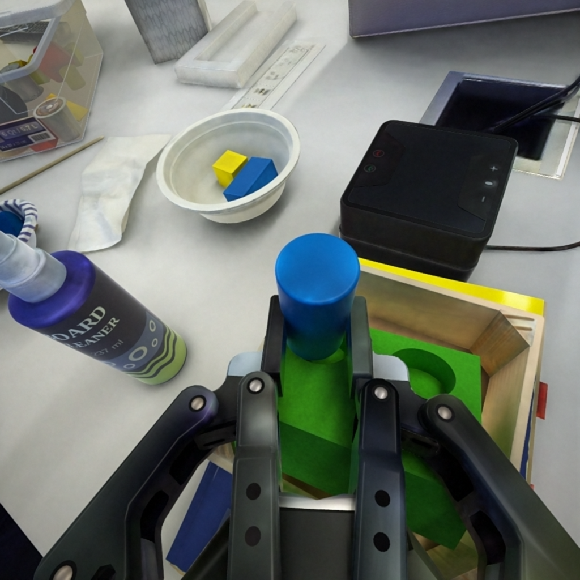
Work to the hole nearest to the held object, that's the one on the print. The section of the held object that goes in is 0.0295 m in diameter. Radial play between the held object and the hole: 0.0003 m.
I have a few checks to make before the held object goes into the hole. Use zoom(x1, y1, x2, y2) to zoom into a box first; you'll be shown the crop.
zoom(220, 150, 450, 380)
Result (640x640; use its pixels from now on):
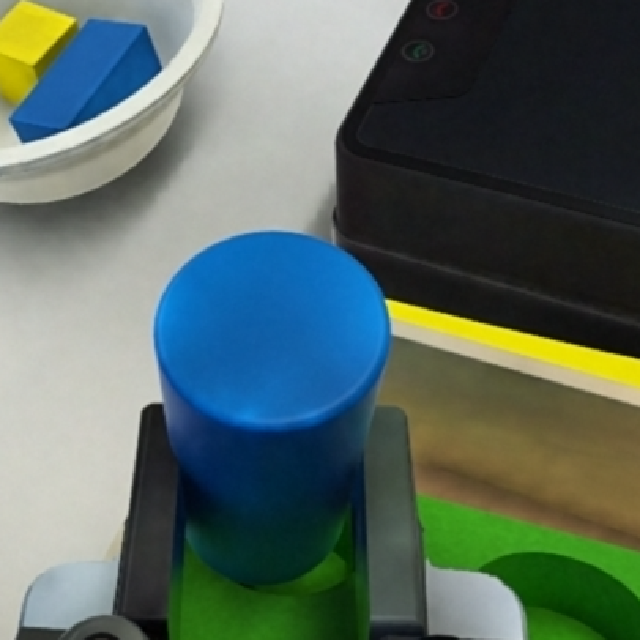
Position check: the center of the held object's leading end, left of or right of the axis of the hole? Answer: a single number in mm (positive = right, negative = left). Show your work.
Leading end at (262, 507), hole at (283, 535)
Gap along the axis ≈ 6.8 mm
Pushed straight in, it lands at (261, 536)
Its miss has a component of 22.5 px left
Scale that way ≈ 5.54 px/mm
Offset = 22.5 / 5.54 = 4.1 mm
Answer: -4.1
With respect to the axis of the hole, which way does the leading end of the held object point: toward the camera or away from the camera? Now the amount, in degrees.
28° away
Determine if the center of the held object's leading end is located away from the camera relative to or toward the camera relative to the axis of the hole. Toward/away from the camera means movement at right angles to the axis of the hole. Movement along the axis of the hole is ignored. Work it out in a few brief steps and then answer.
Leading end at (262, 507), hole at (283, 535)
Gap along the axis ≈ 6.8 mm
Pushed straight in, it lands at (261, 536)
Its miss has a component of 2.6 px toward the camera
Scale that way ≈ 3.71 px/mm
Offset = 2.6 / 3.71 = 0.7 mm
Answer: toward
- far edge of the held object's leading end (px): (266, 433)
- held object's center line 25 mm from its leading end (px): (264, 444)
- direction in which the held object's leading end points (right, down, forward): [0.05, 0.49, 0.87]
